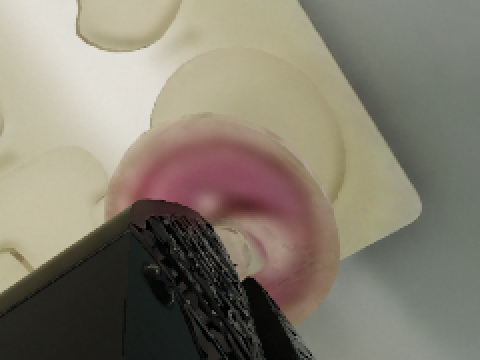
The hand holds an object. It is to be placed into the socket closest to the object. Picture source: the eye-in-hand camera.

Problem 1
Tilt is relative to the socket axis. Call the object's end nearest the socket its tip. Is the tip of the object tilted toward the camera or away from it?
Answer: toward
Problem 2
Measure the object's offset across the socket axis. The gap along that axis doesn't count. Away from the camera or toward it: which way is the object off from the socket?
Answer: away
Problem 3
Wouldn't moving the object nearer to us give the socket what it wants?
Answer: Yes
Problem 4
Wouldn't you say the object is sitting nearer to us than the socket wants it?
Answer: No
